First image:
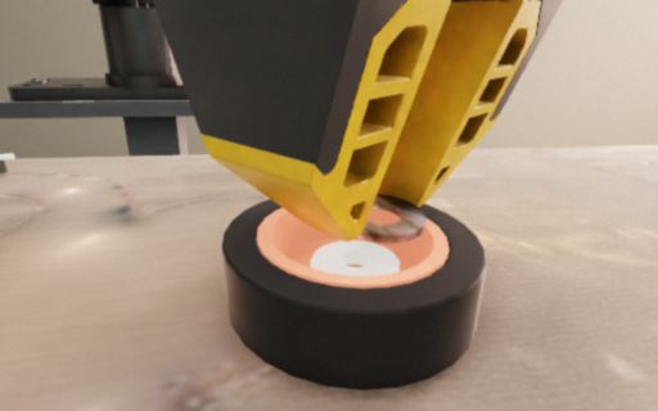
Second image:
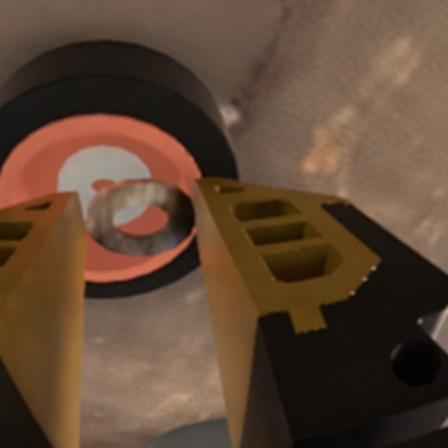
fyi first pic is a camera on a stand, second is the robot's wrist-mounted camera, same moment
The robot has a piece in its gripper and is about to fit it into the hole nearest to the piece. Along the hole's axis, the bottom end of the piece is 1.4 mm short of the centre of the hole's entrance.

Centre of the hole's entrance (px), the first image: x=351, y=232
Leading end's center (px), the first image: x=378, y=219
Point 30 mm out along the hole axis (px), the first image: x=356, y=121
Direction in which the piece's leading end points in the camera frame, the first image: [-0.07, 0.90, 0.43]
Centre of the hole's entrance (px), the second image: x=100, y=210
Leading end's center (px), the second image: x=140, y=217
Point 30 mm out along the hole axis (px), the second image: x=96, y=310
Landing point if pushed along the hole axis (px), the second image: x=140, y=213
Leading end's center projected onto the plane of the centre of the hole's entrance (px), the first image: x=378, y=223
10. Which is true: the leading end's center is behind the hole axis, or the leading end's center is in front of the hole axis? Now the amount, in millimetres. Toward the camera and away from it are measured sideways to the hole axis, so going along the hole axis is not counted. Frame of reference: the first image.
6 mm behind
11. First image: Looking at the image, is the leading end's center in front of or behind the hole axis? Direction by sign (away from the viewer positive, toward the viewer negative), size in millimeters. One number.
6
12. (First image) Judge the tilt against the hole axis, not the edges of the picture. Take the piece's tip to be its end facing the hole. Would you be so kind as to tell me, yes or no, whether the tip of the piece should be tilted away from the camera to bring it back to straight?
No
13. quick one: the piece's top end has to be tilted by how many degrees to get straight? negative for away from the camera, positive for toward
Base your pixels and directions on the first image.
-4°
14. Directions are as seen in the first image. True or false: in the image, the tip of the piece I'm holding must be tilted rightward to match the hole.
True
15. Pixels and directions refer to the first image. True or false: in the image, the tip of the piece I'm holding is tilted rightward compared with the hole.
False
